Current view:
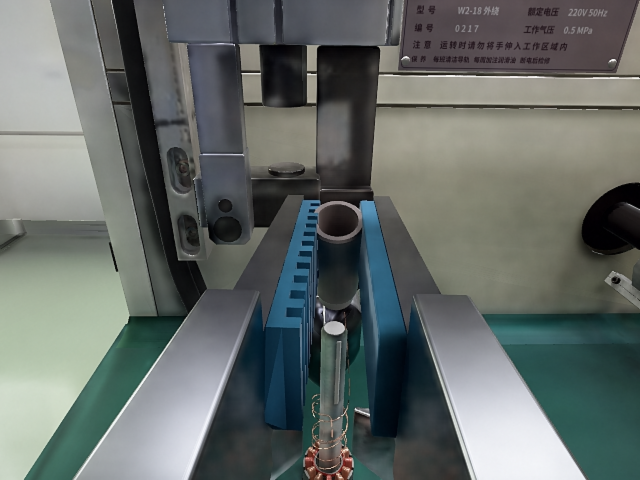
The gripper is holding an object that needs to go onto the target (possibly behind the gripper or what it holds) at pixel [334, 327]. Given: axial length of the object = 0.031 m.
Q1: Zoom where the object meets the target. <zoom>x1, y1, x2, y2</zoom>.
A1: <zoom>230, 160, 470, 400</zoom>
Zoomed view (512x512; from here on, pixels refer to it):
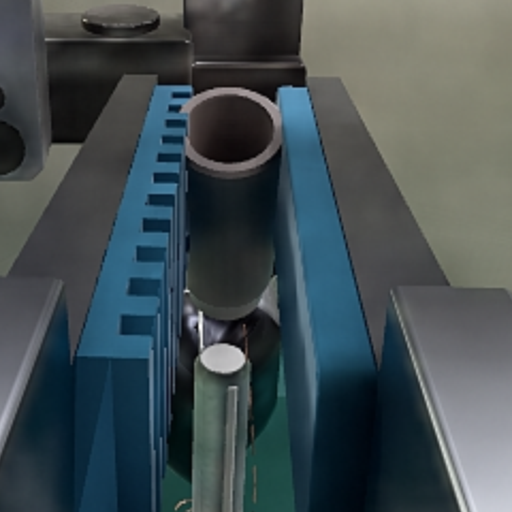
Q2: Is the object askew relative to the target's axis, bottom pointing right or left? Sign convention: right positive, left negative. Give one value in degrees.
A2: 0
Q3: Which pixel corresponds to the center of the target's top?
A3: (222, 357)
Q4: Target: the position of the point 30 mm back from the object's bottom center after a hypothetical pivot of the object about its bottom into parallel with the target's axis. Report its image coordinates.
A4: (234, 52)
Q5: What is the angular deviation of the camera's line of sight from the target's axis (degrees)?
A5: 51°
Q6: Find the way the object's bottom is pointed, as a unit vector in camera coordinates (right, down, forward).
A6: [0.02, 0.60, 0.80]
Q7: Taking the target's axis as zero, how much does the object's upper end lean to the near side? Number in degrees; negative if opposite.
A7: 27
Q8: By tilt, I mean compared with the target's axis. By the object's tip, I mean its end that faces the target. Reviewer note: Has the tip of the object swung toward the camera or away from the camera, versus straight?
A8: The tip has swung 27° away from the camera.
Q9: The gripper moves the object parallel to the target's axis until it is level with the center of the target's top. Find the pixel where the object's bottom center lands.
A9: (222, 366)
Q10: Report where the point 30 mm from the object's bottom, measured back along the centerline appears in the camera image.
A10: (228, 131)
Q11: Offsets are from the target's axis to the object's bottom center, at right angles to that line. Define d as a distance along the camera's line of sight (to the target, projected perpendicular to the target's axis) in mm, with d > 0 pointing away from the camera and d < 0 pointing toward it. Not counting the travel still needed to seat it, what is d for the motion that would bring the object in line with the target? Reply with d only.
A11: 2
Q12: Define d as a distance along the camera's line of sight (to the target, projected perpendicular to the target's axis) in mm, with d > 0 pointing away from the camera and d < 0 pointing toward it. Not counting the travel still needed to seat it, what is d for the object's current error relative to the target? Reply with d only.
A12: -2
